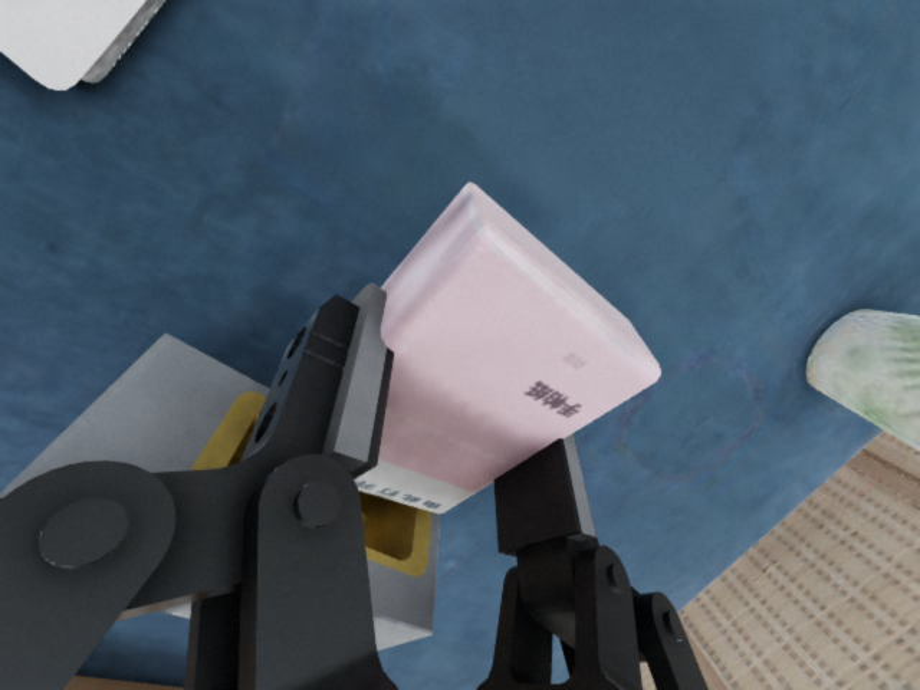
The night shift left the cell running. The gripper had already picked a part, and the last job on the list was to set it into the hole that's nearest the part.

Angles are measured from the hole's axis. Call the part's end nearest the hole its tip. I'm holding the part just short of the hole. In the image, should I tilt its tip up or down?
Up
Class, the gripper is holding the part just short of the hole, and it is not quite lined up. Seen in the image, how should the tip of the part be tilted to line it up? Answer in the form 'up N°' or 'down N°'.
up 4.3°
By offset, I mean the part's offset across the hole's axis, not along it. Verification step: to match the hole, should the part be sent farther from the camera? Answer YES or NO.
NO
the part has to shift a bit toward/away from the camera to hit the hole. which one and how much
toward, 7.6 mm
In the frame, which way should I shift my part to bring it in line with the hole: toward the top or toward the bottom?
bottom
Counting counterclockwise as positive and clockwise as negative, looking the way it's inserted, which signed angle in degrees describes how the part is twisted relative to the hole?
6.8°
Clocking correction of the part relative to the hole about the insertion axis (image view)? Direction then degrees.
CW 6.8 deg
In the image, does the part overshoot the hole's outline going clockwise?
No.
